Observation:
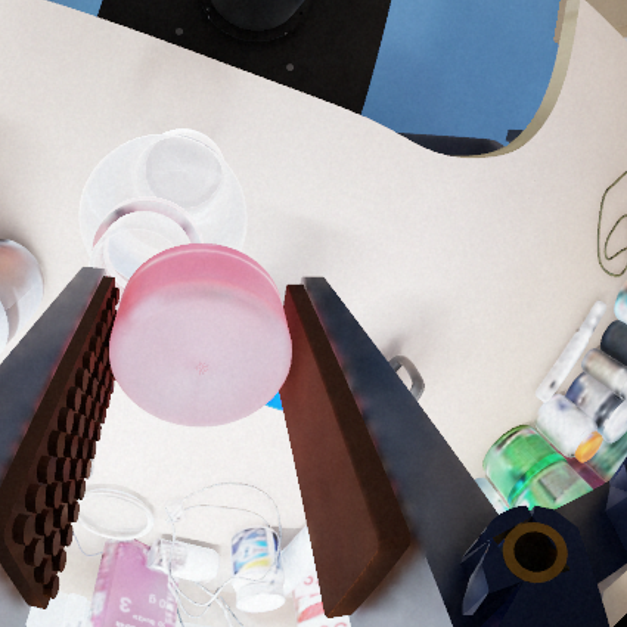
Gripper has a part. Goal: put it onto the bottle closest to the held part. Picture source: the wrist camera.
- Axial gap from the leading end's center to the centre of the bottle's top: 24 mm
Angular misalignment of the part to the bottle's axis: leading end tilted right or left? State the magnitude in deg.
Left, 0.9°
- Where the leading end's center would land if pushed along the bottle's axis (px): (201, 275)
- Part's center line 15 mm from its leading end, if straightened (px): (200, 356)
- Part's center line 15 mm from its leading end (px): (200, 361)
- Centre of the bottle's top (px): (138, 274)
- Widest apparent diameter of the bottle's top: 105 px
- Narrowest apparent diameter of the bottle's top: 95 px
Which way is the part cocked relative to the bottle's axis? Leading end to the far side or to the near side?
Near side
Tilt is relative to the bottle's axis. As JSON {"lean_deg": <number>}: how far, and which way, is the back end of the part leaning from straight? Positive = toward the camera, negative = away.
{"lean_deg": -4.1}
